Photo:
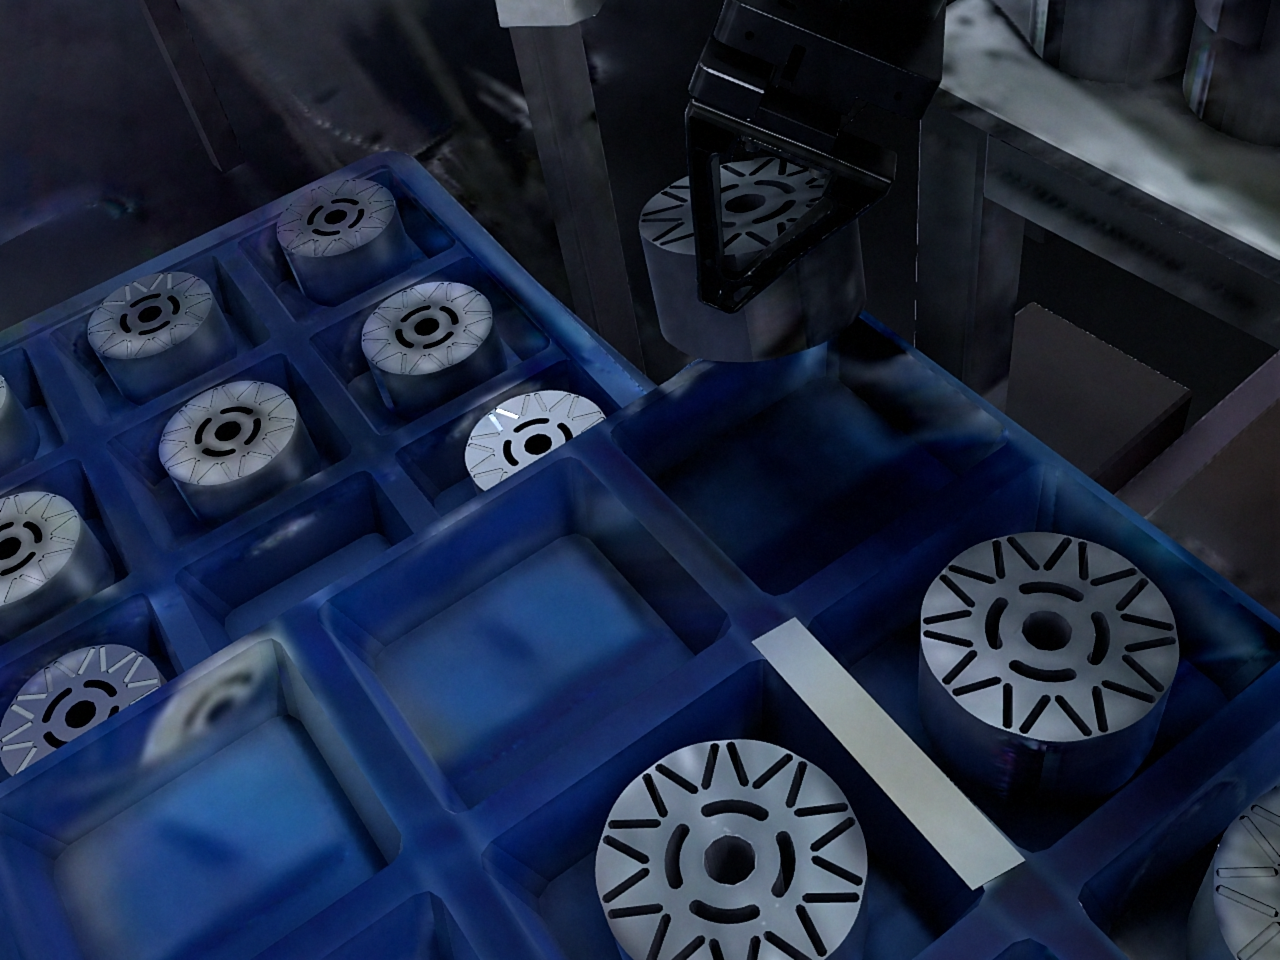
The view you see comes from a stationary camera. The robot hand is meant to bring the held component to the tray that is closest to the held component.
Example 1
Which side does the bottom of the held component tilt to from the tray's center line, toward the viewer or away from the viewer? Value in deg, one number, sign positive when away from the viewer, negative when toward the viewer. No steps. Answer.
-13

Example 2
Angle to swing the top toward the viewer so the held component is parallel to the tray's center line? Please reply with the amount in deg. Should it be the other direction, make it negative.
13

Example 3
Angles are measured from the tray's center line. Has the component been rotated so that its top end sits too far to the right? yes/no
no

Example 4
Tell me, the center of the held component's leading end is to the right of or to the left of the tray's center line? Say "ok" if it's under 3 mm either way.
left

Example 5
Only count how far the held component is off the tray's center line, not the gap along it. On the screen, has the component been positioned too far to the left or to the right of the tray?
It has been positioned too far to the left.

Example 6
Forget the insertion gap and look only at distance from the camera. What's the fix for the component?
Move it toward the camera.

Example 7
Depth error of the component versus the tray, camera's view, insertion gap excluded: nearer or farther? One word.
farther
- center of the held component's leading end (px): [762, 306]
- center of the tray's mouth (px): [804, 434]
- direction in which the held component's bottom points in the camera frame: [0.19, 0.80, 0.57]
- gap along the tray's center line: 0.0294 m
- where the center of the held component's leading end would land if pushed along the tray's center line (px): [767, 364]
